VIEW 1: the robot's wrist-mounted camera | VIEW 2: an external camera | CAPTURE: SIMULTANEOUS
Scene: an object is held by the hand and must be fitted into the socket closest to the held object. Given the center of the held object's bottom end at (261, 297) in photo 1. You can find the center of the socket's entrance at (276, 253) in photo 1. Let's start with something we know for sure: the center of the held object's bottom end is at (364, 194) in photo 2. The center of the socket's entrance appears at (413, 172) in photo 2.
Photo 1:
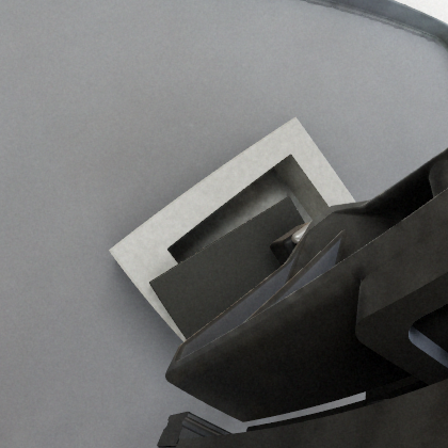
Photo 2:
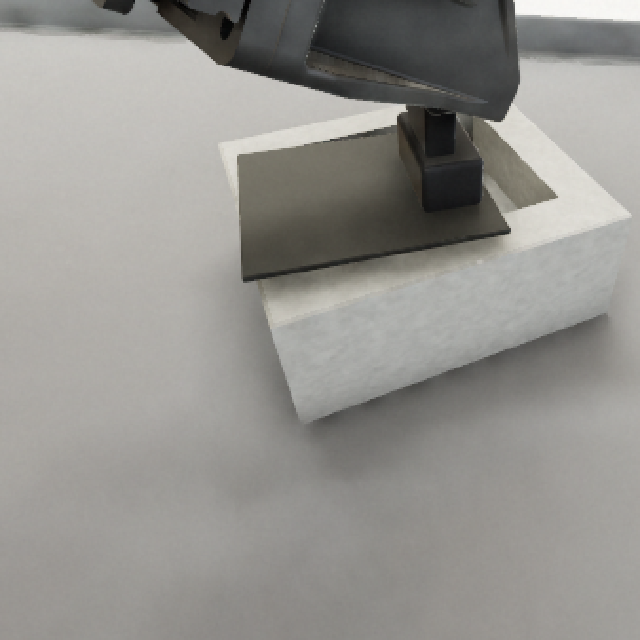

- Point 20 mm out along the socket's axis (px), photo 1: (297, 249)
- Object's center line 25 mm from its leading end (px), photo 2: (356, 118)
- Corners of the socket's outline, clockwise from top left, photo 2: (280, 149), (473, 107), (559, 197), (328, 263)
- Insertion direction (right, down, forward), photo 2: [-0.01, 0.74, 0.68]
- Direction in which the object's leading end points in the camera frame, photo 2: [-0.02, 0.75, 0.66]
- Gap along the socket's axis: 3.2 mm
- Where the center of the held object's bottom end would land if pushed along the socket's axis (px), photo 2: (365, 202)
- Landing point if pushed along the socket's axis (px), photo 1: (258, 297)
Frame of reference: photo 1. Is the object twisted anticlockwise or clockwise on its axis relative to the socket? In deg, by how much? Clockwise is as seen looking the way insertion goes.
Clockwise, 7.5°
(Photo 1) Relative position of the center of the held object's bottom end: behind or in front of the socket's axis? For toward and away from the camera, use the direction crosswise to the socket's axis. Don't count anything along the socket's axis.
In front
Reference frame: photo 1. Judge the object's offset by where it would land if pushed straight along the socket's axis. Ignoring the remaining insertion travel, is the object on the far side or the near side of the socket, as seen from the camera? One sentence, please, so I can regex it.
It is on the near side.
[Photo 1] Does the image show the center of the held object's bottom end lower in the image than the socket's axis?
Yes
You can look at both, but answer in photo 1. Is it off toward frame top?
No
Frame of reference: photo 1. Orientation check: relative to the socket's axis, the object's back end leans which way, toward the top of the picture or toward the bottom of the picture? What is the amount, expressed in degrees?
Up, 1.4°
